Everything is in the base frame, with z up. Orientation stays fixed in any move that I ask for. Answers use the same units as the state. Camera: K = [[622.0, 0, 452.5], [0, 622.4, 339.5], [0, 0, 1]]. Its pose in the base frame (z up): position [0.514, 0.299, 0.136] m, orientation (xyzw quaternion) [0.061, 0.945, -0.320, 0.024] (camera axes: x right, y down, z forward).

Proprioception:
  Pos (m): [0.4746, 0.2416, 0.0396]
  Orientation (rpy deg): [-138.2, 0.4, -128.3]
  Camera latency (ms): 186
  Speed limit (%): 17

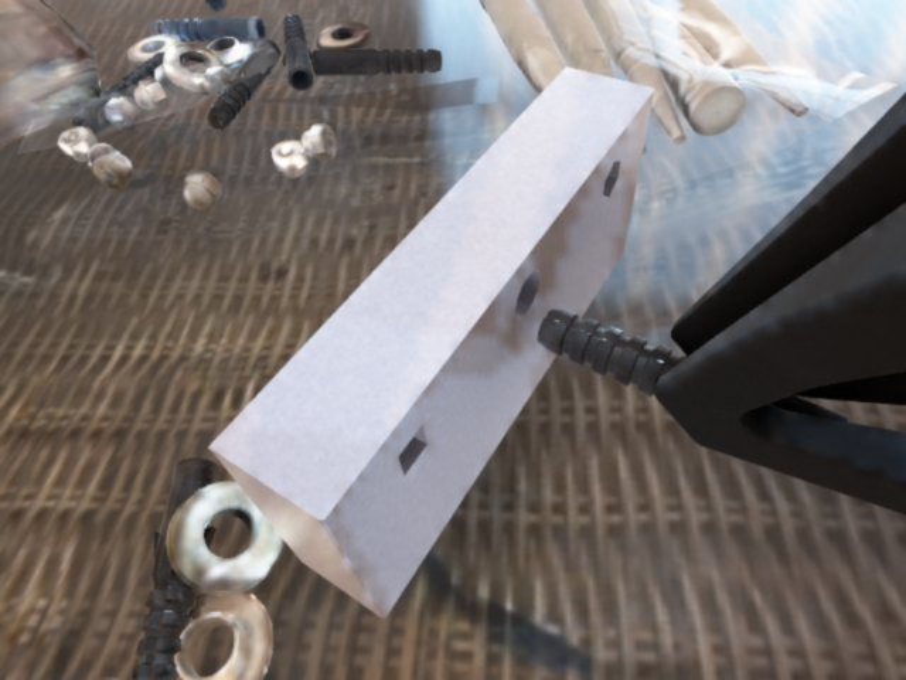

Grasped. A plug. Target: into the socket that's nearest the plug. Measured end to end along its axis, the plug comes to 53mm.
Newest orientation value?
[-138.2, 0.4, -128.3]
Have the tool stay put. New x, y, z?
[0.4746, 0.2416, 0.0396]
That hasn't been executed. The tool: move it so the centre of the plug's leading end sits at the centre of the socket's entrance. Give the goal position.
[0.4768, 0.2354, 0.0424]
